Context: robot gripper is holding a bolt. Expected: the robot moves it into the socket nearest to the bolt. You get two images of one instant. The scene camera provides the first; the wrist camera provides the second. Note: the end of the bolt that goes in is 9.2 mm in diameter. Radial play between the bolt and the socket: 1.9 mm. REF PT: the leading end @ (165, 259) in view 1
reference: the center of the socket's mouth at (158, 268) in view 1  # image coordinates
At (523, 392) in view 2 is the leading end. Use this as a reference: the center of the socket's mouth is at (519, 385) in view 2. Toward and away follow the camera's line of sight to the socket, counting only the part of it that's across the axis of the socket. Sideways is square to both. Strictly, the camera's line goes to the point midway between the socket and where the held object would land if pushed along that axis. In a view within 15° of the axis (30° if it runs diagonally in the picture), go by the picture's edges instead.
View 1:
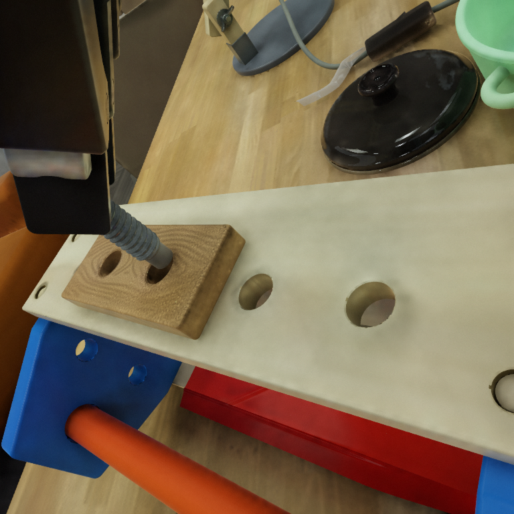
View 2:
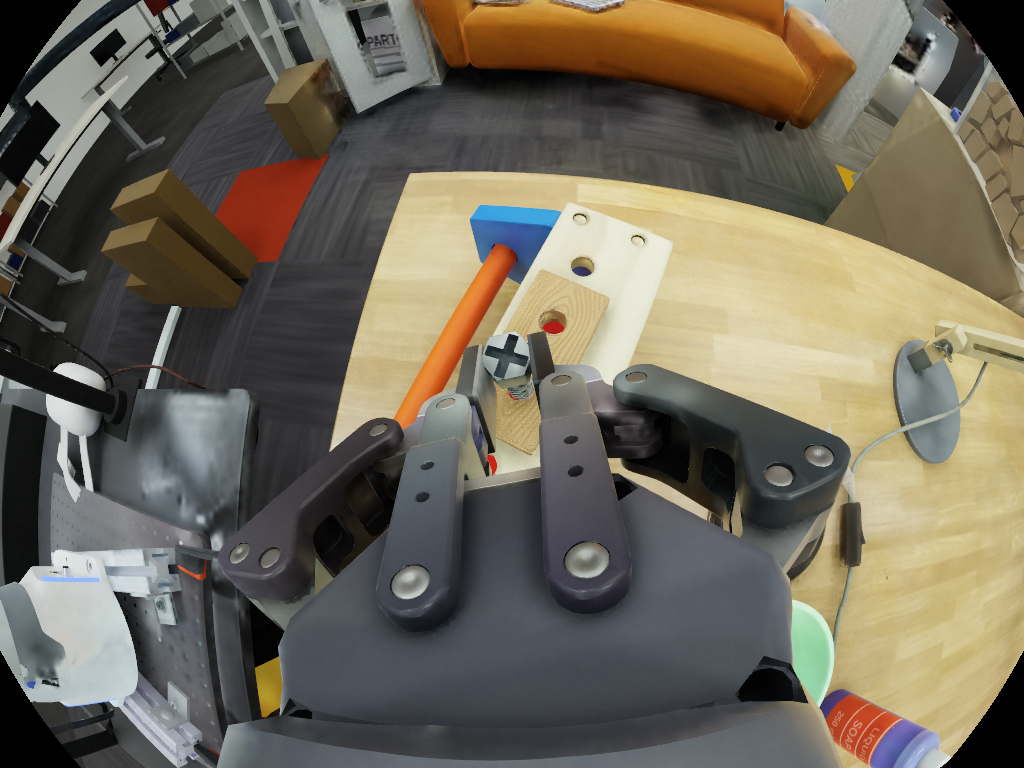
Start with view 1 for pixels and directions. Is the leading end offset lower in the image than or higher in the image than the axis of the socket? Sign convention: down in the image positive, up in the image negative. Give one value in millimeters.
-3.8
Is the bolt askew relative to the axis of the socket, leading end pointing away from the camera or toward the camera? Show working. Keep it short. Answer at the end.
If it were straight, the bolt would be seen about 59° from end-on
It's seen about 55° from end-on
Its tail end leans 59 - 55 = 4° toward the camera, so its leading end points away from the camera
=> away
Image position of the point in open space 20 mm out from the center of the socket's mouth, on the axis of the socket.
(117, 237)
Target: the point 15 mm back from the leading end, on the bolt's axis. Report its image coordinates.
(135, 238)
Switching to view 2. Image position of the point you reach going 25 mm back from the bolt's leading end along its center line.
(516, 377)
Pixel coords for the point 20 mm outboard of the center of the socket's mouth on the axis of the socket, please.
(516, 372)
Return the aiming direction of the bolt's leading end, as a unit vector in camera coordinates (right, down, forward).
[0.14, 0.25, 0.96]
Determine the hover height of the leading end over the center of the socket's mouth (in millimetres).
0.7 mm
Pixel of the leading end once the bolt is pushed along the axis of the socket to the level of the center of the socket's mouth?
(523, 392)
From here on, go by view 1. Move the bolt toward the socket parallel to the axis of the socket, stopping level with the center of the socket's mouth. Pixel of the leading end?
(166, 260)
